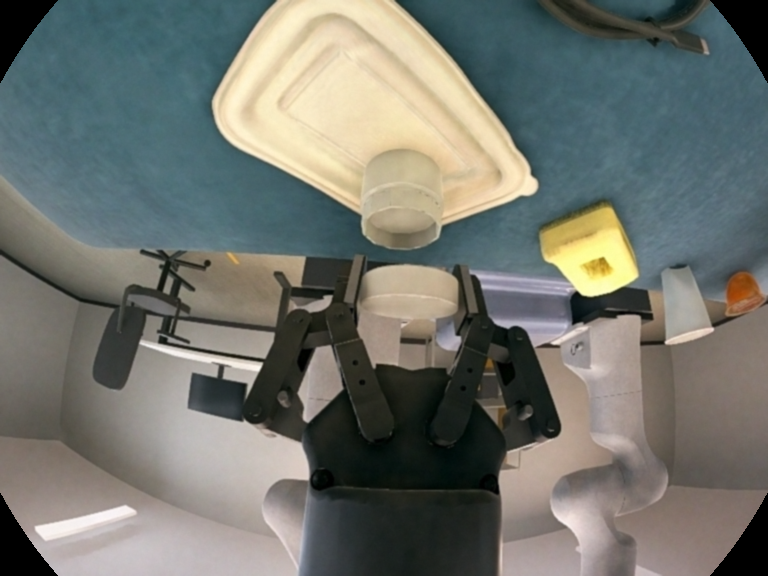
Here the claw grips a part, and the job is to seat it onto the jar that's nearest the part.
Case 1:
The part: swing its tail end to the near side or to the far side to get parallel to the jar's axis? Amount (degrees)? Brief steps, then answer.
If it were straight, the part would be seen about 67° from end-on
It's seen about 71° from end-on
Its tail end leans 71 - 67 = 4° to the far side, so its leading end points to the near side
Answer: Near side, 4°
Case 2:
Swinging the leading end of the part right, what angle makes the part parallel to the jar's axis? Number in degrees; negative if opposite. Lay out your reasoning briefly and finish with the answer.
Leading end at [410, 281]
10 mm back along its center line: [409, 299]
If it were straight, that would be at [409, 298]
The difference has a component of 0.3 px left
At about 1.81 px/mm, that's 0.3 / 1.81 = 0.2 mm
Its tail end leans asin(0.2 / 10) = 1° that way, so its leading end points right
Answer: -1
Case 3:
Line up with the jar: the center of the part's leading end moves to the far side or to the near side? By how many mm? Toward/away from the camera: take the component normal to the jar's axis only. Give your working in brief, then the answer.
Leading end at [410, 281], jar at [401, 230]
Gap along the axis ≈ 29.9 mm
Pushed straight on, it lands at [411, 236]
Its miss has a component of 5.8 px to the far side
Scale that way ≈ 0.89 px/mm
Offset = 5.8 / 0.89 = 6.5 mm
Answer: Near side, 6.5 mm
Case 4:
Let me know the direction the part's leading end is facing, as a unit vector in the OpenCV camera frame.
[0.07, -0.95, 0.30]
